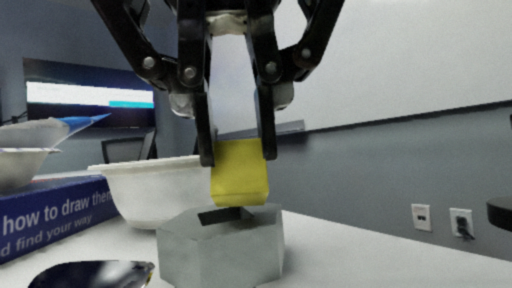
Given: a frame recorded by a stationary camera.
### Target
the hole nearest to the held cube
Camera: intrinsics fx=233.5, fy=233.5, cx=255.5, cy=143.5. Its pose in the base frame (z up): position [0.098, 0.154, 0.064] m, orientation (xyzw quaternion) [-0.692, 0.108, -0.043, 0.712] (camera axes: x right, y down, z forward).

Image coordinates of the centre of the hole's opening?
(224, 214)

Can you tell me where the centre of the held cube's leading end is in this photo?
(240, 201)

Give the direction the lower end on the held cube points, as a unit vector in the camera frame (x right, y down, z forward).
[0.06, 0.90, -0.43]

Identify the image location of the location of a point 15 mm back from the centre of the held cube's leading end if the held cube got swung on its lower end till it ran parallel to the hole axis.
(237, 172)

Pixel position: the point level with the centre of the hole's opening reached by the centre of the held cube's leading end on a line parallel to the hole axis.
(242, 221)

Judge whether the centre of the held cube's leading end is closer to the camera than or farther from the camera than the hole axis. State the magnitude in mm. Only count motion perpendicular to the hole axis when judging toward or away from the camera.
18 mm closer

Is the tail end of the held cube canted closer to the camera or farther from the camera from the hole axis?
Farther

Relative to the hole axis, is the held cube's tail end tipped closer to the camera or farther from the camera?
Farther

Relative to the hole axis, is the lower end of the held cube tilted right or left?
Left

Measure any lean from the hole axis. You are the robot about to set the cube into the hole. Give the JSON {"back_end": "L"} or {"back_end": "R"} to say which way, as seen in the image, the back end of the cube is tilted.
{"back_end": "R"}

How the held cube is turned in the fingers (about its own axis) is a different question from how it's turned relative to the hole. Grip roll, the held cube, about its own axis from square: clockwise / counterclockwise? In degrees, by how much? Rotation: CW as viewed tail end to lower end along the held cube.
1 deg counterclockwise

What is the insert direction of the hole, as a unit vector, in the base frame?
[0.00, 0.00, -1.00]

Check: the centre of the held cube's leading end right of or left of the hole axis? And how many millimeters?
10 mm right

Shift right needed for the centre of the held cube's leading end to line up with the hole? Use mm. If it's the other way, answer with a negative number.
-10

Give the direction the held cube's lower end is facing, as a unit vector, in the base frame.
[-0.11, -0.40, -0.91]

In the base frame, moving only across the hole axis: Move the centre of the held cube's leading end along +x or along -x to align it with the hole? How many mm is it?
8 mm -x

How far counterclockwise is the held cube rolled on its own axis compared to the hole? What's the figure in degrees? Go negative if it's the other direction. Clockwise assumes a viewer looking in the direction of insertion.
-16

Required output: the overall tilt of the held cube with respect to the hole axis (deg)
25
